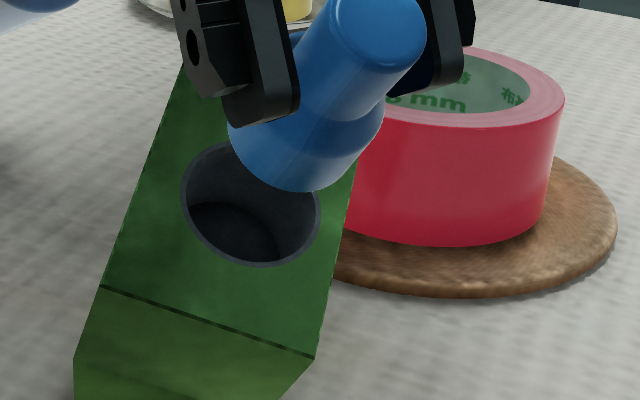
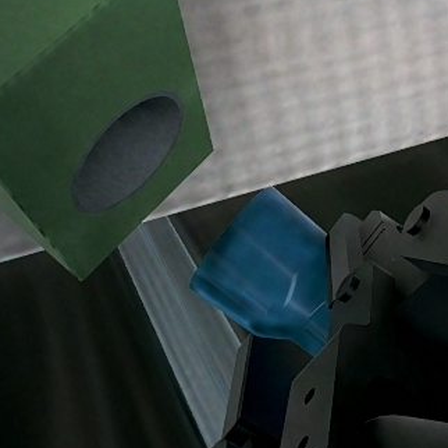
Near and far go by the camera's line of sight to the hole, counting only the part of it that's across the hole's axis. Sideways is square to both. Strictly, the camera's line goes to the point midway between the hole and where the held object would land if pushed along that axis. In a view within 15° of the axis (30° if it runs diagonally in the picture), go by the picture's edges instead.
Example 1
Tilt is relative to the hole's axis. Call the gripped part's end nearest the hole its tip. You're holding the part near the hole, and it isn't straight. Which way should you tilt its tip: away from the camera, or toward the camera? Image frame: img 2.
away
